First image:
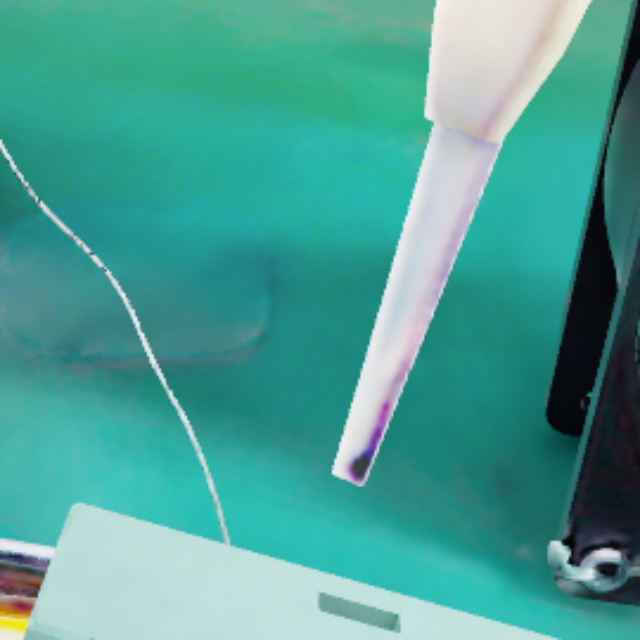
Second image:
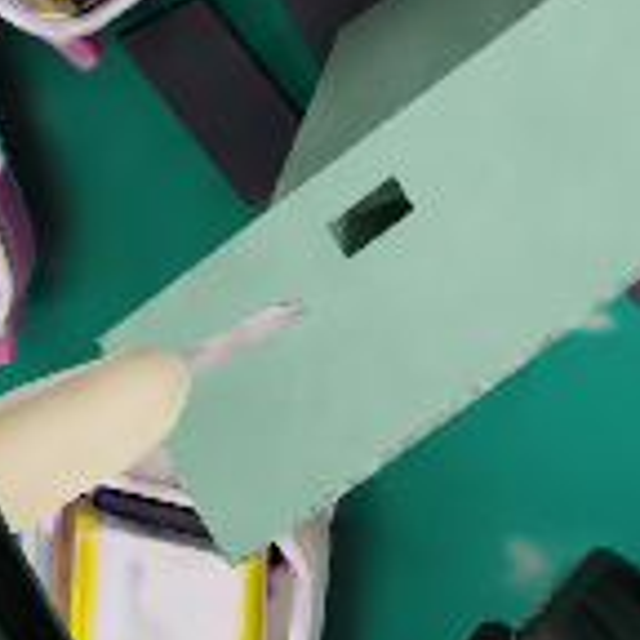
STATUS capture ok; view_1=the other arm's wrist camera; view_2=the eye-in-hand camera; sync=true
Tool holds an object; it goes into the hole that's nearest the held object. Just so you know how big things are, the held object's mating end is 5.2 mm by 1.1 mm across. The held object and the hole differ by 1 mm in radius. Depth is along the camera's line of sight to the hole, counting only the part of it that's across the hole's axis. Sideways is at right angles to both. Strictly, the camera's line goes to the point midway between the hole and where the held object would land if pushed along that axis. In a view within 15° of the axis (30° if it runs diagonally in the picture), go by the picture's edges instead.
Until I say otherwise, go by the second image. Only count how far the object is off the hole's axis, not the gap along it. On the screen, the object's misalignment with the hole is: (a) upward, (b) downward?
(b) downward
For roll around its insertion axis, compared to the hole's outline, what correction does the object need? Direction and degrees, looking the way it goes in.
Counterclockwise 16°
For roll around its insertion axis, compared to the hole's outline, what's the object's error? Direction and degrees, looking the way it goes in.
Clockwise 16°
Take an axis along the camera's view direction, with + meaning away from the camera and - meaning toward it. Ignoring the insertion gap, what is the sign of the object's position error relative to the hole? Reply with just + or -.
+
